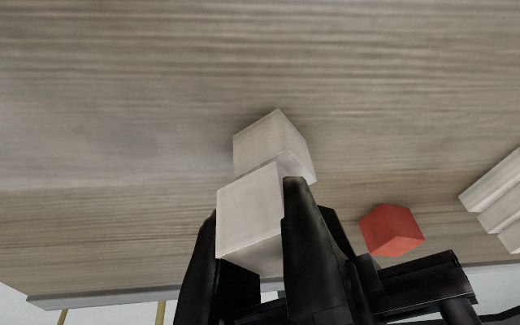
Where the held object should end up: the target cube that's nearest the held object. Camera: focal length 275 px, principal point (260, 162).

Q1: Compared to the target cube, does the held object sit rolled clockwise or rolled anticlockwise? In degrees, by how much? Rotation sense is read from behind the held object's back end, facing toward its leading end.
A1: clockwise, 1 degree

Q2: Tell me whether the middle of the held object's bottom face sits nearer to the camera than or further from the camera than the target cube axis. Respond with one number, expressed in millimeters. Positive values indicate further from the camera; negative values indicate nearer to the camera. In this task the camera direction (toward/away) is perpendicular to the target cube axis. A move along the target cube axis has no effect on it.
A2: -7

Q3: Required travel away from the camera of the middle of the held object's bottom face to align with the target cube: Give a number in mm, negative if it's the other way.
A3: 7

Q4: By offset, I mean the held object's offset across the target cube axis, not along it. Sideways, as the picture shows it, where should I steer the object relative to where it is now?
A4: Further right

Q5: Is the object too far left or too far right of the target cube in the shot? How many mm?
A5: Left, 6 mm

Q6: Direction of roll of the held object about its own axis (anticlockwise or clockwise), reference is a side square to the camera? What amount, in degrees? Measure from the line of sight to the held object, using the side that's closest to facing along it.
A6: anticlockwise, 30 degrees

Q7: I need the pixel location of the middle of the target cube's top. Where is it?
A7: (276, 179)

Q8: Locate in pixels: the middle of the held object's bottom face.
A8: (264, 192)

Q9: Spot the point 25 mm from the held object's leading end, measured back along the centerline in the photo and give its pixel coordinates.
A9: (271, 248)

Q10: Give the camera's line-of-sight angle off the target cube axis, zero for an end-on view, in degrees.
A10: 52 degrees

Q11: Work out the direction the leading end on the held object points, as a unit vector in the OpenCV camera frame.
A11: [-0.08, -0.75, 0.66]

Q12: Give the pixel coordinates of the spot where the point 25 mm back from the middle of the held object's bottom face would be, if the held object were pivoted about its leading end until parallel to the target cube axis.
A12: (271, 248)

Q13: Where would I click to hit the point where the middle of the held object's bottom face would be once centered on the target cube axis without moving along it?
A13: (280, 199)

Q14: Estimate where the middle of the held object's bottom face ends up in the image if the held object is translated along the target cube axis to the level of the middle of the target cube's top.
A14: (262, 171)

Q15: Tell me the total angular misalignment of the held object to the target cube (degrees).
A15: 1 degree
